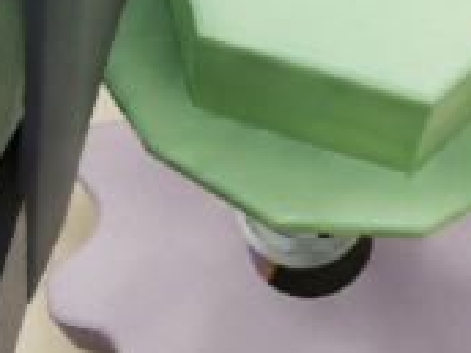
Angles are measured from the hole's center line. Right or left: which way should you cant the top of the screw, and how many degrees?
Left, 10 degrees
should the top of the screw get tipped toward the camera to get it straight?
no
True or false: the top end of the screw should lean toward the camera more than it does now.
False
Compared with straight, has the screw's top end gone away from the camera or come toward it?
Toward
